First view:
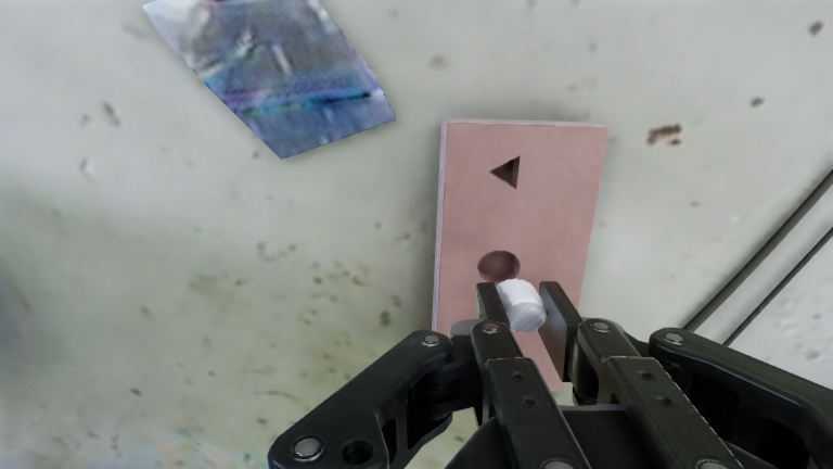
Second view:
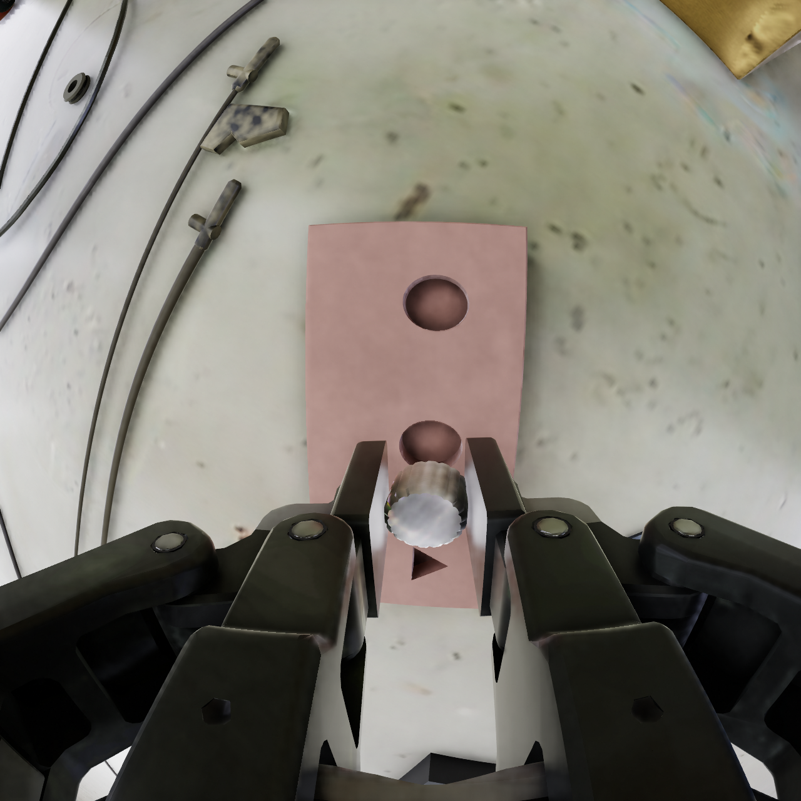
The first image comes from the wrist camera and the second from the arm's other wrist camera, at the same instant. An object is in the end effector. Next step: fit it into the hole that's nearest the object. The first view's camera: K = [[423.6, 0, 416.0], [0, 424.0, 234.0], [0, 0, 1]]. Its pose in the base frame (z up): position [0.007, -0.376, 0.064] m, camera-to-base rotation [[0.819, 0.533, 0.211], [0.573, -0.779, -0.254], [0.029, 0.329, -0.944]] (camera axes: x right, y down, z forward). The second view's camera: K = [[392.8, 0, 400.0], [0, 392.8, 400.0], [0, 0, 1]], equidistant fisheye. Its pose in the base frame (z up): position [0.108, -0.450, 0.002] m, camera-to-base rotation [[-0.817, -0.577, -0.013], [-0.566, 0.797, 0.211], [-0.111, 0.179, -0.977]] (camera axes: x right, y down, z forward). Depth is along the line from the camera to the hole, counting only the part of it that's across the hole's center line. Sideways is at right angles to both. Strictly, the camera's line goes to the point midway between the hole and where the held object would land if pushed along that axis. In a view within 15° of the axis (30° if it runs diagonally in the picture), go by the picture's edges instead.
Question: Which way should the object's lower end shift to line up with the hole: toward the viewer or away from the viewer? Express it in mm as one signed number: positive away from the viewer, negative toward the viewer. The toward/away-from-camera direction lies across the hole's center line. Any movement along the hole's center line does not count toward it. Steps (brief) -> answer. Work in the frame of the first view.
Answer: The first view: leading end at (513, 296), hole at (498, 267)
The second view: leading end at (430, 491), hole at (430, 446)
Let g be the gap along the axis, d the offset away from the first view's camera, and s the offset to the right in the first view
s ≈ -0.3 mm
In the first view it looks 12.9 mm out along the axis: 0.45 g + 0.89 d = 12.9
In the second view it looks 10.8 mm out along the axis: 0.3 g - 0.79 d + 0.54 s = 10.8
Solving: g = 32.0 mm, d = -1.7 mm
So: 1.7
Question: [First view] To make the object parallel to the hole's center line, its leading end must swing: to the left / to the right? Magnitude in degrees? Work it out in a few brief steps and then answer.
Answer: Leading end at (513, 296)
10 mm back along its center line: (520, 309)
If it were straight, that would be at (519, 309)
The difference has a component of 0.6 px to the right
At about 2.66 px/mm, that's 0.6 / 2.66 = 0.2 mm
Its back end leans asin(0.2 / 10) = 1° that way, so its leading end points to the left
So: Right, 1°
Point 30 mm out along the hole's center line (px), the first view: (514, 297)
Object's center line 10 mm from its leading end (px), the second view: (427, 509)
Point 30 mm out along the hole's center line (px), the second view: (426, 481)
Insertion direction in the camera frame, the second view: [0.11, -0.18, 0.98]
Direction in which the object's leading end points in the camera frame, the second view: [0.13, -0.18, 0.97]
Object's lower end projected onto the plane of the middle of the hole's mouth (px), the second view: (434, 451)
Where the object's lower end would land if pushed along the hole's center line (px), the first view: (496, 264)
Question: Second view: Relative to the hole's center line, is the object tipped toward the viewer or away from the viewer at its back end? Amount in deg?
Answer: 0°
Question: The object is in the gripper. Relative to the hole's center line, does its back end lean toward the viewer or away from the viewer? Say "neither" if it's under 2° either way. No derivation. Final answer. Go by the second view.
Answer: neither
